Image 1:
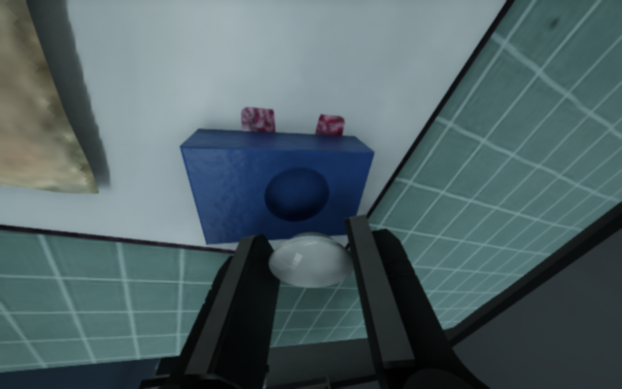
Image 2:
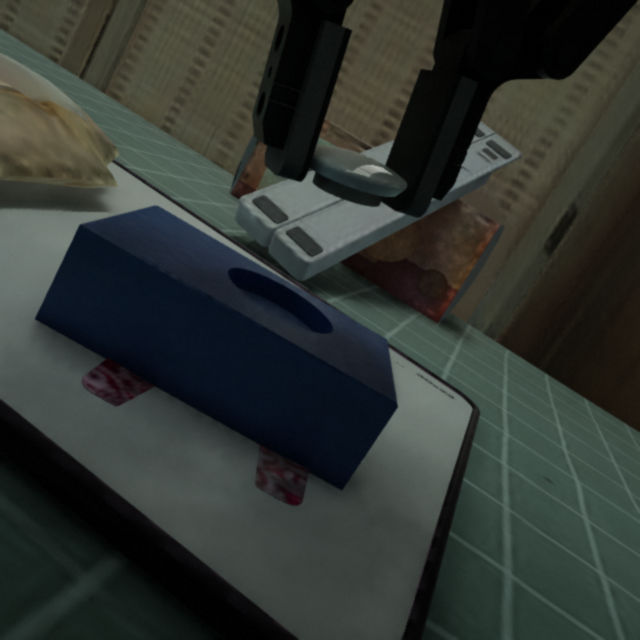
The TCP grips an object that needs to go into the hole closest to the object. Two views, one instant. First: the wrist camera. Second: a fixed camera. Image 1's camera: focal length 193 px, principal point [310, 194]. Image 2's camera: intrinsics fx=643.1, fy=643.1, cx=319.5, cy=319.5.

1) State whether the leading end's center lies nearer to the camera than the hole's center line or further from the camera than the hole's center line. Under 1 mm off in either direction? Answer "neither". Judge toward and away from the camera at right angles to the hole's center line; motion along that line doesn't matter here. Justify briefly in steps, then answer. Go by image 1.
Image 1: leading end at [311, 248], hole at [297, 196]
Image 2: leading end at [346, 192], hole at [281, 299]
Let g be the gap along the axis, d the offset away from image 1's camera, and s the offset to the right in image 1
s ≈ 0.5 mm
In image 1 it looks 20.1 mm out along the axis: 0.57 g + 0.82 d = 20.1
In image 2 it looks 33.7 mm out along the axis: 0.97 g - 0.24 d + 0.07 s = 33.7
Solving: g = 34.8 mm, d = 0.3 mm
Final answer: neither

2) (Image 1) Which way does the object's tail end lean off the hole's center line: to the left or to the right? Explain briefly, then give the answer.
Leading end at [311, 248]
10 mm back along its center line: [311, 274]
If it were straight, that would be at [317, 272]
The difference has a component of 6.5 px to the left
At about 3.02 px/mm, that's 6.5 / 3.02 = 2.2 mm
Its tail end leans asin(2.2 / 10) = 13° that way, so its leading end points to the right
Final answer: Left

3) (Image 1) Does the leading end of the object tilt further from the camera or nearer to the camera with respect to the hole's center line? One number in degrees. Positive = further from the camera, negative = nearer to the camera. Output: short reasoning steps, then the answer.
If it were straight, the object would be seen about 50° from end-on
It's seen about 55° from end-on
Its tail end leans 55 - 50 = 5° further from the camera, so its leading end points nearer to the camera
Final answer: -5
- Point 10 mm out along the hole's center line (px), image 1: [300, 208]
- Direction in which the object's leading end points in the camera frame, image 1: [0.01, -0.64, 0.77]
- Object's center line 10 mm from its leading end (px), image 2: [358, 156]
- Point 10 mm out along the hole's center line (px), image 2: [299, 269]
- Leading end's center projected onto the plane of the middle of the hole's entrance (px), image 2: [283, 300]
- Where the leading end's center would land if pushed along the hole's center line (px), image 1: [298, 196]
